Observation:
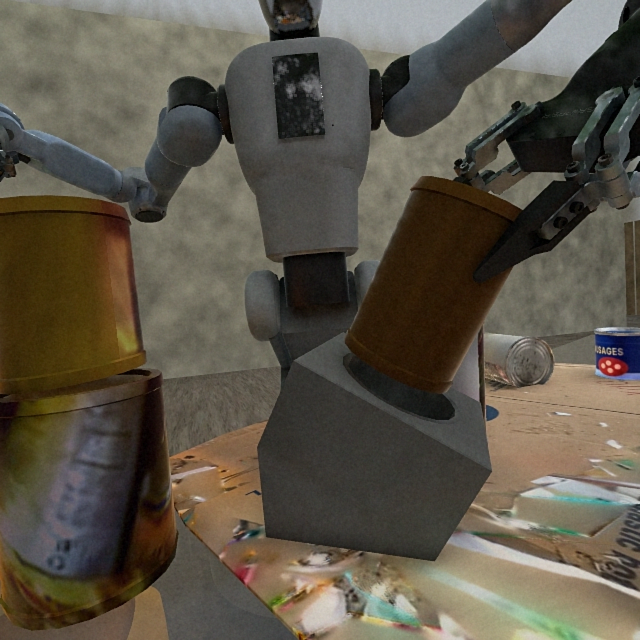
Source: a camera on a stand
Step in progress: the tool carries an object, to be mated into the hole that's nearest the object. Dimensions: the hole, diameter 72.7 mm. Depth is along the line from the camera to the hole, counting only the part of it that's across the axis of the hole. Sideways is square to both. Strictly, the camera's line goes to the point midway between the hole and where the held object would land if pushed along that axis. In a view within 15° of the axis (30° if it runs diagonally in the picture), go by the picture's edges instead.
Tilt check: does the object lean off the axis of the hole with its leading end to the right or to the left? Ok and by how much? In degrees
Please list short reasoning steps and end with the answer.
Leading end at x=394, y=363
50 mm back along its center line: x=430, y=291
If it were straight, that would be at x=430, y=292
The difference has a component of 0.5 px to the left
At about 1.7 px/mm, that's 0.5 / 1.7 = 0.3 mm
Its tail end leans asin(0.3 / 50) = 0° that way
Final answer: 0°
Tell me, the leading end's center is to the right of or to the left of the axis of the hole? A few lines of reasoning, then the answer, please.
Leading end at x=394, y=363, hole at x=400, y=384
Gap along the axis ≈ 10.6 mm
Pushed straight in, it lands at x=387, y=377
Its miss has a component of 14.9 px to the left
Scale that way ≈ 1.61 px/mm
Offset = 14.9 / 1.61 = 9.3 mm
Final answer: Left
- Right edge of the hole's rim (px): x=455, y=413
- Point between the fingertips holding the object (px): x=432, y=268
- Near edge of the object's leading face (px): x=385, y=378
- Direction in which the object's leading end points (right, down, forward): [-0.38, 0.89, 0.24]
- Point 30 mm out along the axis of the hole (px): x=422, y=343
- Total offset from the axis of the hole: 9.3 mm
